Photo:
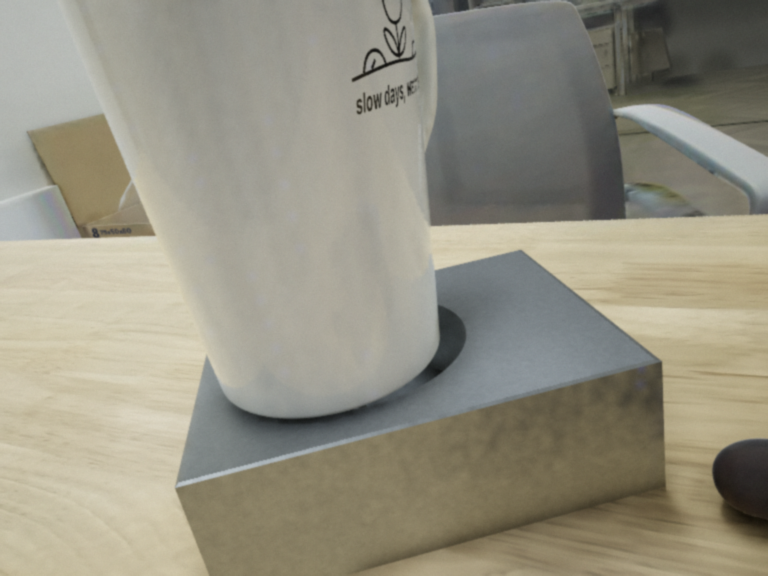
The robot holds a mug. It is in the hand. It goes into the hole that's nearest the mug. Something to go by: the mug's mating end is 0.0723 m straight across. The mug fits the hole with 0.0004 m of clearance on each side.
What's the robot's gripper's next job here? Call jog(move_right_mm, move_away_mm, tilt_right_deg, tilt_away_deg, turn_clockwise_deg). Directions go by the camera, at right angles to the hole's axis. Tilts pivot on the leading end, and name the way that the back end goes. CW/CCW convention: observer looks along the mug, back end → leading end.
jog(7.1, 4.9, 0, 2, 0)
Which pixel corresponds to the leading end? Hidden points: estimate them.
(331, 355)
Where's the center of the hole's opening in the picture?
(352, 347)
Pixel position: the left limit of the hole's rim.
(240, 375)
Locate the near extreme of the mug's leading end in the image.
(344, 416)
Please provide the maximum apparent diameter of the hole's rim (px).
230 px
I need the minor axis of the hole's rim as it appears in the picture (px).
104 px
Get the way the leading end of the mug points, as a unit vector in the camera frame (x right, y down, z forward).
[0.18, 0.90, 0.40]
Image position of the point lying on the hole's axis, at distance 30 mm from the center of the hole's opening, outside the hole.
(332, 261)
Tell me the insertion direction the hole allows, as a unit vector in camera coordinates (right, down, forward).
[0.19, 0.91, 0.37]
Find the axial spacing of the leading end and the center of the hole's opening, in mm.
1.4 mm
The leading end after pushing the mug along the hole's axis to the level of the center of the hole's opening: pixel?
(332, 359)
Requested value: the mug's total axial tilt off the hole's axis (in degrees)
2°
